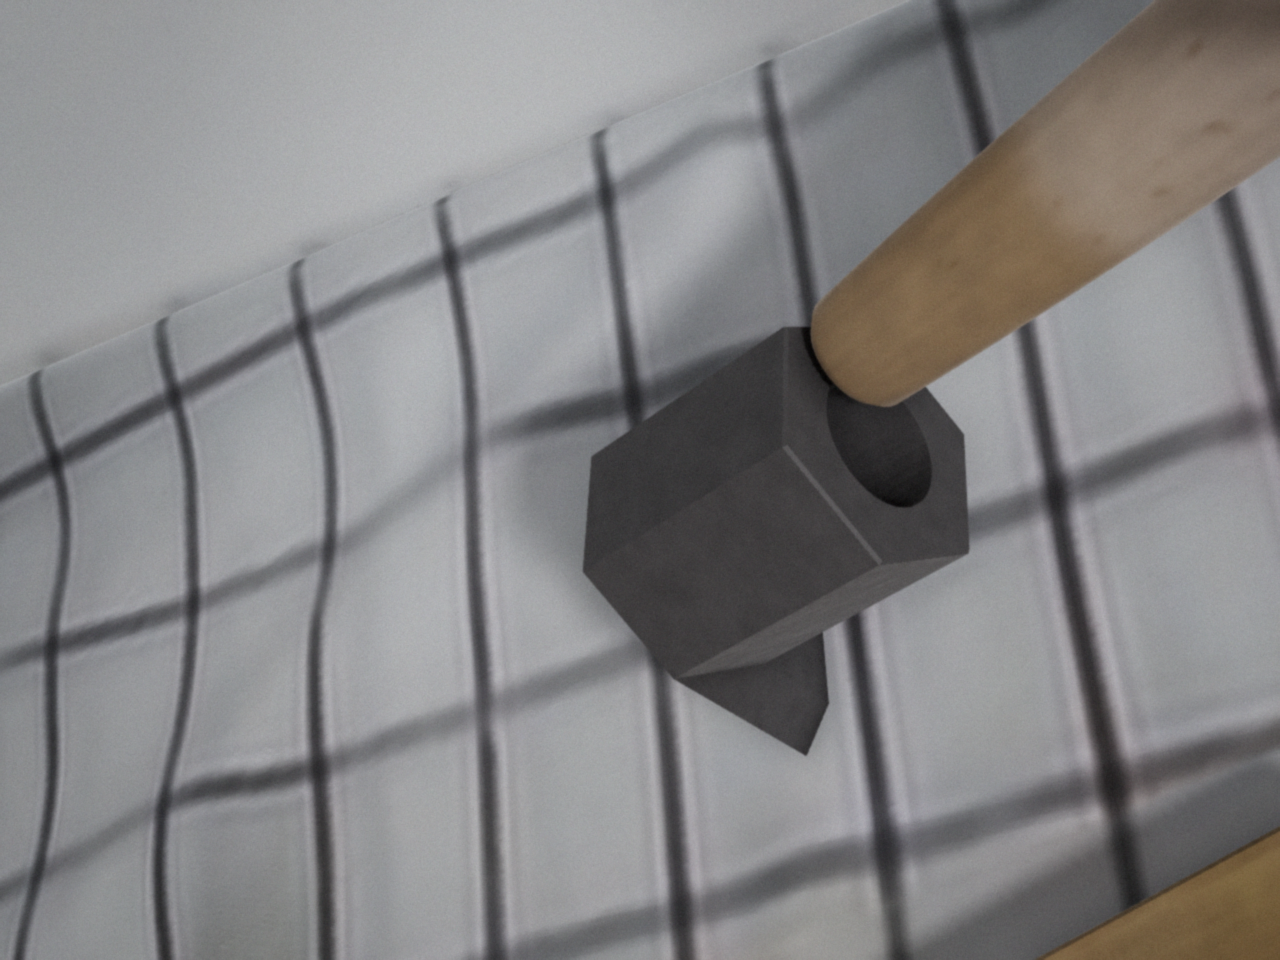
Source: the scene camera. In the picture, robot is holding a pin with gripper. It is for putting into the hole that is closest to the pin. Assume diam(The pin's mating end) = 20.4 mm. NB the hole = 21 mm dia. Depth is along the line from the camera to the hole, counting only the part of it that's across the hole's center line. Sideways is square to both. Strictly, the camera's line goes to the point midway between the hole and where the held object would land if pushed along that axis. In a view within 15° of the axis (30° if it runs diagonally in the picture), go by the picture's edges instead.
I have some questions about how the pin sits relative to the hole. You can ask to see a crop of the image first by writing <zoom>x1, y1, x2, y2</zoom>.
<zoom>560, 40, 1270, 750</zoom>
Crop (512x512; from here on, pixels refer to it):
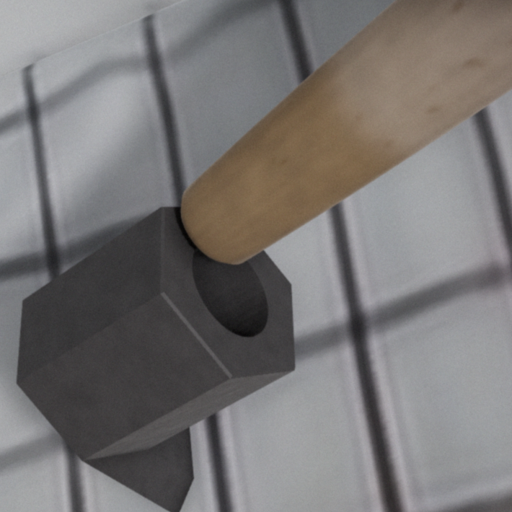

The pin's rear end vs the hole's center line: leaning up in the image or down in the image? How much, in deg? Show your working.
Leading end at (205, 232)
50 mm back along its center line: (398, 85)
If it were straight, that would be at (406, 103)
The difference has a component of 19.5 px up in the image
At about 5.67 px/mm, that's 19.5 / 5.67 = 3.4 mm
Its rear end leans asin(3.4 / 50) = 4° that way, so its leading end points down in the image
Final answer: Up, 4°
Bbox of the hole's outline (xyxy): [192, 240, 267, 336]
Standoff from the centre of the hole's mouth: 1.3 mm
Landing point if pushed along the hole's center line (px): (201, 235)
